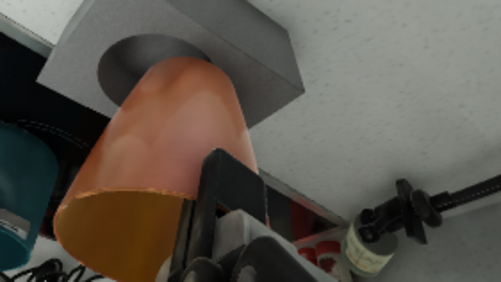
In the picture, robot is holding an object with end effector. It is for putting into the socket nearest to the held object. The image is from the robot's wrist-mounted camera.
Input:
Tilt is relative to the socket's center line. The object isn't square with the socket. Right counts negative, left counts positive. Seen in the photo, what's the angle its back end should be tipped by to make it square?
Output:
-5°
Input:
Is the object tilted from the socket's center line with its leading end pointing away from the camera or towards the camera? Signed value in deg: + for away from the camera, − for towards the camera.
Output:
2
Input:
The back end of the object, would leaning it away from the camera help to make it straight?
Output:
Yes
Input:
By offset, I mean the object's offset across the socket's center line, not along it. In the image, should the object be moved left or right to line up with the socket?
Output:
Left
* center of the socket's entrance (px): (157, 81)
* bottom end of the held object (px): (188, 91)
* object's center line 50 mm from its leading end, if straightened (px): (182, 180)
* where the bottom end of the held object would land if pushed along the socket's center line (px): (188, 87)
